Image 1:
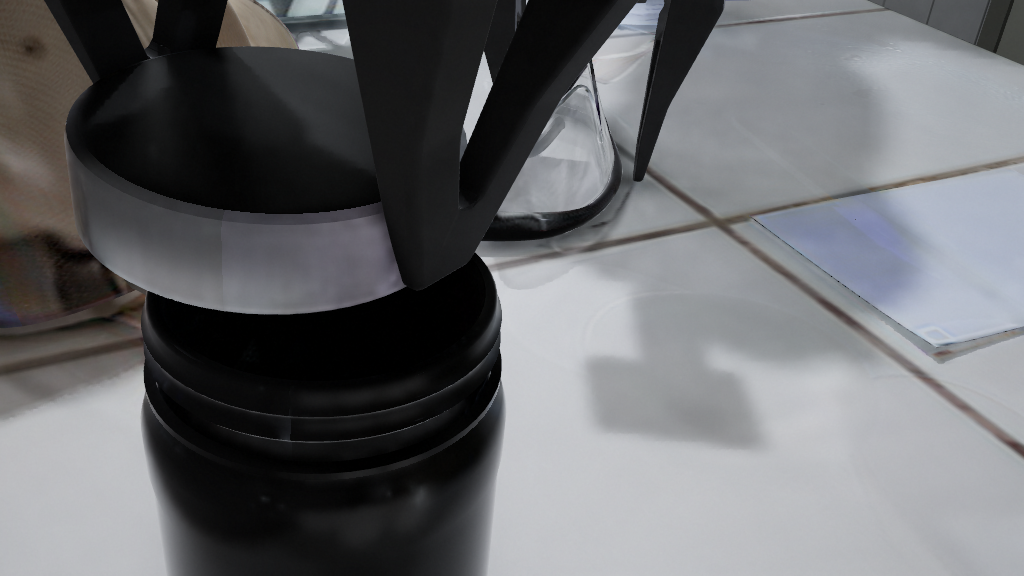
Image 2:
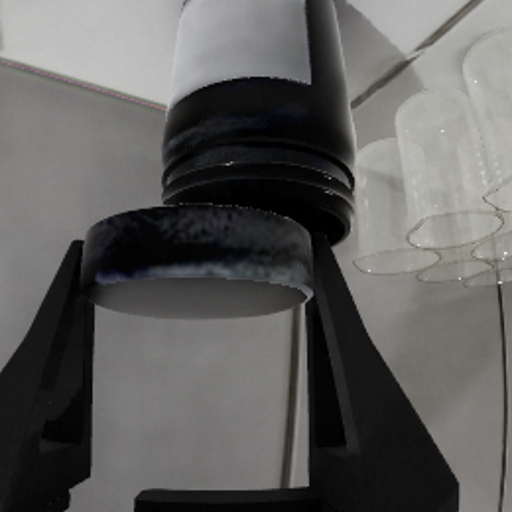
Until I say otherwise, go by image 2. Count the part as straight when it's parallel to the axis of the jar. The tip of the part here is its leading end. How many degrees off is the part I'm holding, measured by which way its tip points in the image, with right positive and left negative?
-4°

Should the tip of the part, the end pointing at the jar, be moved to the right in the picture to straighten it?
Yes

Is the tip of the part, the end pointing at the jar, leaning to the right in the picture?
No

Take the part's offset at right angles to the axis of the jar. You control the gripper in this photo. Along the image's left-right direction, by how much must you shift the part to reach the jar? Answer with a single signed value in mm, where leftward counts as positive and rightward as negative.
-17.2 mm

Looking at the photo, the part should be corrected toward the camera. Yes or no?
No

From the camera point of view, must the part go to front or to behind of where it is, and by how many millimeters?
To behind, 4.7 mm
